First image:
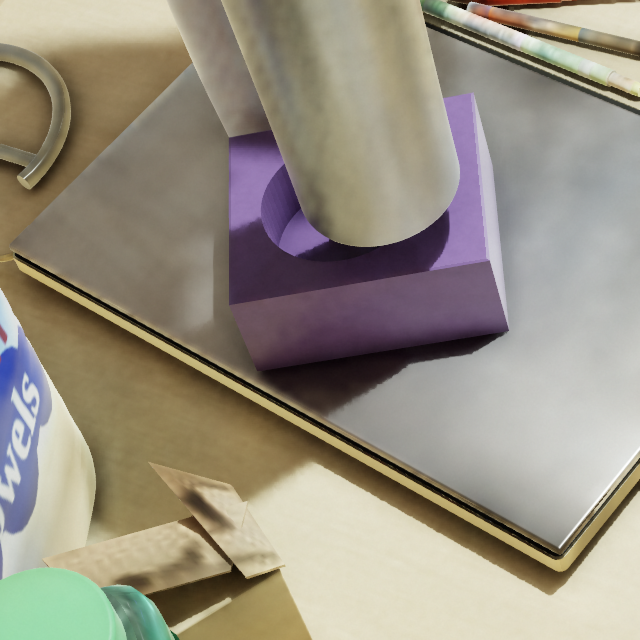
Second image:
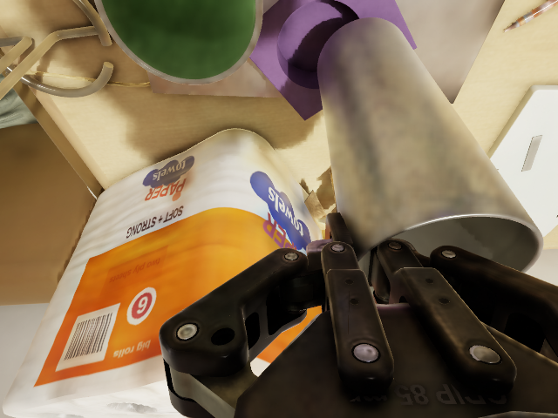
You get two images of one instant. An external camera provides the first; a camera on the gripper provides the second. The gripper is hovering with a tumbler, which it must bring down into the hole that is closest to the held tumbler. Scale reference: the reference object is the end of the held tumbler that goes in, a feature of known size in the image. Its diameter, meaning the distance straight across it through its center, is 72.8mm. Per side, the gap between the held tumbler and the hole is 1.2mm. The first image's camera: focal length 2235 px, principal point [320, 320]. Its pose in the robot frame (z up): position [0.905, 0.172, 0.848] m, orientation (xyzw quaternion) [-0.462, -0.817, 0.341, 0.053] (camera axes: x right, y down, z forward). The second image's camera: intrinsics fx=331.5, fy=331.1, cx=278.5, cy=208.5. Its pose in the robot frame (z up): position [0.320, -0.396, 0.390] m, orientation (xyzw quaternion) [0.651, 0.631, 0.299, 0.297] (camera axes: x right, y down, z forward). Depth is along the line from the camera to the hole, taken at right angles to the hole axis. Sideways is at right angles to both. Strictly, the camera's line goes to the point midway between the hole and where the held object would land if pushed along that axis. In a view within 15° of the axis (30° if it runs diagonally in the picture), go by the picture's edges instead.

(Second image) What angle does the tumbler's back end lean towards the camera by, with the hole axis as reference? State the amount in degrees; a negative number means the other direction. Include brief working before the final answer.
If it were straight, the tumbler would be seen about 29° from end-on
It's seen about 29° from end-on
Its back end leans 29 - 29 = 0°
=> 0

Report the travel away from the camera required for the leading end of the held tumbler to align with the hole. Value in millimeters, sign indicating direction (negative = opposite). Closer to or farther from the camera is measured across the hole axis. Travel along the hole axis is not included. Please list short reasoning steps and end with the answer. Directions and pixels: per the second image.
The second image: leading end at [361, 64], hole at [320, 48]
The first image: leading end at [380, 186], hole at [340, 197]
Let g be the gap along the axis, d the offset away from the second image's camera, and s the offset to the right in the second image
s ≈ 27.7 mm
In the second image it looks 20.4 mm out along the axis: 0.42 g + 0.9 d - 0.09 s = 20.4
In the first image it looks -1.1 mm out along the axis: 0.68 g - 0.65 d - 0.34 s = -1.1
Solving: g = 25.3 mm, d = 13.6 mm
=> -13.6
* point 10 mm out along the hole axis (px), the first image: [335, 183]
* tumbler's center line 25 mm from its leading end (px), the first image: [368, 148]
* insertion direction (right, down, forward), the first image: [0.23, 0.61, 0.76]
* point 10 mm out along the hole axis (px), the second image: [321, 54]
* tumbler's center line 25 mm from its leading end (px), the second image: [367, 79]
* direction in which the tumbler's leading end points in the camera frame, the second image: [-0.02, -0.76, 0.65]
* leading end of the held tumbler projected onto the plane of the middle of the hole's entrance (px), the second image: [356, 50]
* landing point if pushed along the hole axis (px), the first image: [391, 222]
